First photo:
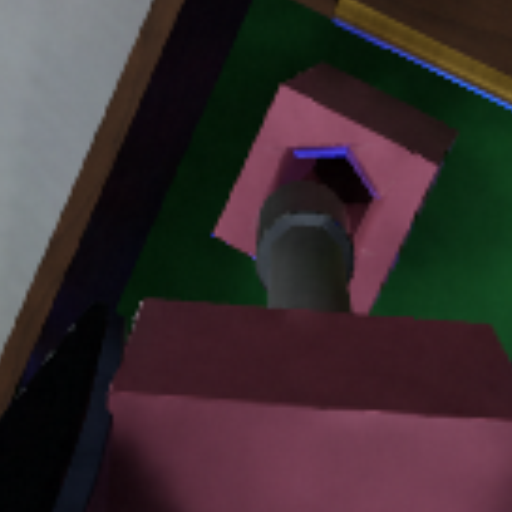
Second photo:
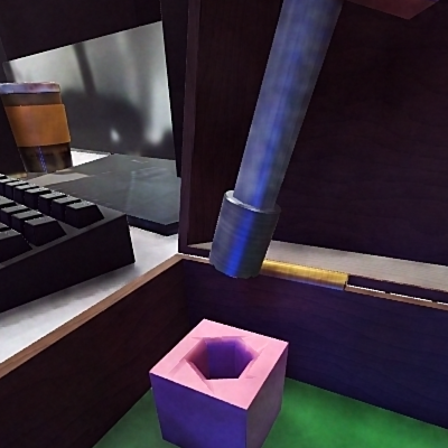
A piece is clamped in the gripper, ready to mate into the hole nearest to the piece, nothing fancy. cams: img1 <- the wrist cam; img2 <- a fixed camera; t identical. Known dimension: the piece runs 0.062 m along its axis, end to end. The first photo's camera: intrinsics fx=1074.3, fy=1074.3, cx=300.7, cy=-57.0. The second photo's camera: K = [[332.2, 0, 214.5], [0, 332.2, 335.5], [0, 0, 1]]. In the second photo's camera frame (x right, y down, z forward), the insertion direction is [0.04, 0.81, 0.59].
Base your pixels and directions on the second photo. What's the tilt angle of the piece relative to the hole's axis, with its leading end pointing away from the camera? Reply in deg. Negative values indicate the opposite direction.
1
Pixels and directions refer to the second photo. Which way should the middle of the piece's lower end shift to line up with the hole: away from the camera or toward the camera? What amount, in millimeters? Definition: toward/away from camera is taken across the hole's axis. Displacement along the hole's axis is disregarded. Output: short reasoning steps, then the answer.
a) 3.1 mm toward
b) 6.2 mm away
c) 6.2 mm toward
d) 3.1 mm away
The second photo: leading end at (233, 265), hole at (221, 356)
The first photo: leading end at (303, 224), hole at (322, 201)
Let g be the gap along the axis, d the offset away from the second photo's camera, and s the offset to the right in the second photo
s ≈ 3.3 mm
In the second photo it looks 19.4 mm out along the axis: 0.77 g + 0.64 d - 0.02 s = 19.4
In the first photo it looks 3.7 mm out along the axis: 0.35 g - 0.66 d - 0.66 s = 3.7
Solving: g = 22.7 mm, d = 3.1 mm
=> a
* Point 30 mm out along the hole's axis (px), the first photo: (263, 266)
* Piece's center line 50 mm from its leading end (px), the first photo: (314, 408)
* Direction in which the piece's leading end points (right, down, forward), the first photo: [-0.02, -0.03, 1.00]
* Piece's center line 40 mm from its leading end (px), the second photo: (307, 19)
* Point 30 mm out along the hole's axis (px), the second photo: (217, 238)
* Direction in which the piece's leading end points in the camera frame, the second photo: [-0.23, 0.77, 0.59]
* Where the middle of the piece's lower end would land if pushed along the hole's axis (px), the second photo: (234, 348)
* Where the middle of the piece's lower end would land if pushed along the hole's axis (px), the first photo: (342, 181)
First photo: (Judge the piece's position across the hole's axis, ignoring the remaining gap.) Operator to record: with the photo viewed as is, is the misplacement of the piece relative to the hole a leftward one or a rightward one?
Rightward
